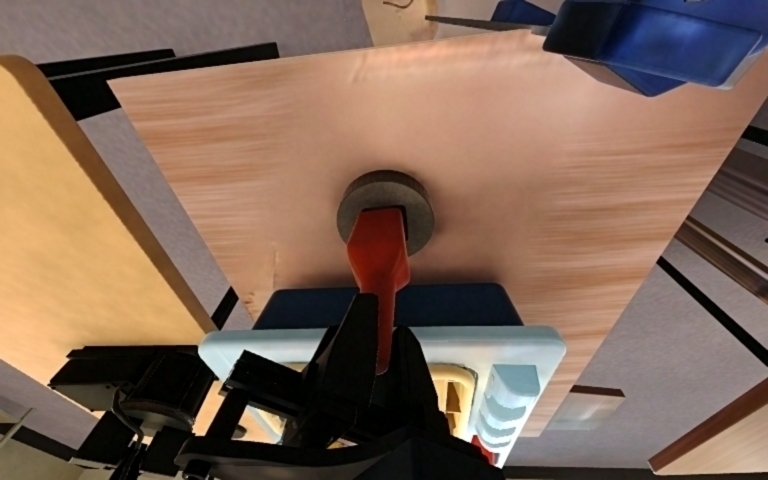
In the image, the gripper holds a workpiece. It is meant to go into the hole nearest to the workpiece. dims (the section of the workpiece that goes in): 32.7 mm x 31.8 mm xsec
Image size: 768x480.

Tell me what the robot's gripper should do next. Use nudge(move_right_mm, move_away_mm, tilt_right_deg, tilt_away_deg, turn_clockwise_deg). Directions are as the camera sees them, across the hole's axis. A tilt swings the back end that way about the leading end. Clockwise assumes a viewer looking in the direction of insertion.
nudge(2.3, 2.9, 0, 4, 2)

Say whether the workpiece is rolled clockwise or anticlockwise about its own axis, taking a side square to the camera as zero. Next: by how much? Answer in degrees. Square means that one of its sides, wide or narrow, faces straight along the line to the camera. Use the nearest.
anticlockwise, 13°

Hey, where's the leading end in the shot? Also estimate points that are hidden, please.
[381, 229]

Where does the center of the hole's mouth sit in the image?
[385, 225]

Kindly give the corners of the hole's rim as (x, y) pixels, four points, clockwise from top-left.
[359, 208], [405, 204], [408, 241], [367, 244]

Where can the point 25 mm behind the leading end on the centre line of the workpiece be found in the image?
[380, 249]

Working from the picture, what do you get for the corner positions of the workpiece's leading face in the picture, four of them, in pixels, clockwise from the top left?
[355, 211], [400, 206], [406, 245], [364, 249]

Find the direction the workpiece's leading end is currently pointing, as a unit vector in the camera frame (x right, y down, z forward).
[0.03, -0.56, 0.83]

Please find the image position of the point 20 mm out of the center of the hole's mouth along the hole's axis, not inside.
[384, 242]

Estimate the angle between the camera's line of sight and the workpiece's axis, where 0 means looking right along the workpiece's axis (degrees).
32°

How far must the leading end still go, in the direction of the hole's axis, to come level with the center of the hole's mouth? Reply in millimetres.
8.6 mm

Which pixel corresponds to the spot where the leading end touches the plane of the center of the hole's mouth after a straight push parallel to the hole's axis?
[382, 222]

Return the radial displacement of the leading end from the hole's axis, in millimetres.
3.7 mm
